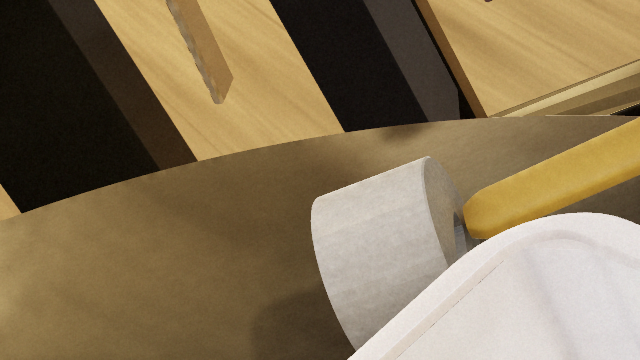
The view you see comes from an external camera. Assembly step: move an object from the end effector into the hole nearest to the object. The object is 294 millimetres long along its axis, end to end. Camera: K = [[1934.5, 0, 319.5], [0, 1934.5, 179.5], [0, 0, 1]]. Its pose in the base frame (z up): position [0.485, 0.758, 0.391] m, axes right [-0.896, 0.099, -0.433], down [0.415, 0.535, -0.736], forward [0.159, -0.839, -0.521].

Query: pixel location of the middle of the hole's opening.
[460, 242]
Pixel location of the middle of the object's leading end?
[467, 222]
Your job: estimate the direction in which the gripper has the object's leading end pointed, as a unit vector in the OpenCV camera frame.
[-0.90, 0.38, 0.21]
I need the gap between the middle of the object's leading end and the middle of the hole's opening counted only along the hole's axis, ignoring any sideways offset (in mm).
1.9 mm
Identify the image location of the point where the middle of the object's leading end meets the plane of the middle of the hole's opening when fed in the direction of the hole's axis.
[461, 224]
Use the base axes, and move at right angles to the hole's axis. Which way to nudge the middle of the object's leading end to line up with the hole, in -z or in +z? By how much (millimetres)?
+z, 1.5 mm
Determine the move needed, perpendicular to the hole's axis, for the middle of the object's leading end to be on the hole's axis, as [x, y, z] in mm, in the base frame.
[1.3, 10.1, 1.5]
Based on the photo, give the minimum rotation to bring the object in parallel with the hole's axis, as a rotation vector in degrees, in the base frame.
[0, 0, -4]
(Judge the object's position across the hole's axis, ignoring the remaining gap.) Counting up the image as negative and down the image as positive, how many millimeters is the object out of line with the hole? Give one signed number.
-4.8 mm
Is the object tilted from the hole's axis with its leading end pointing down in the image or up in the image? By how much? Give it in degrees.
down, 2 deg
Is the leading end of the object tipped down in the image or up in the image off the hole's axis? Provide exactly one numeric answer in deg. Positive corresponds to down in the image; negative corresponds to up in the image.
2
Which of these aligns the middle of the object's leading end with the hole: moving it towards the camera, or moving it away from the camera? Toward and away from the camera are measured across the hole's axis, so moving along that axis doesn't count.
towards
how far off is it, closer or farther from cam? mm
farther, 9.2 mm
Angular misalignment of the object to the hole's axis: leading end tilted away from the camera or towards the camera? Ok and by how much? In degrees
towards, 3 deg
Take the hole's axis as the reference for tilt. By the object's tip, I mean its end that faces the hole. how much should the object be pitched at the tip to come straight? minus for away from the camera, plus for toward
-3°
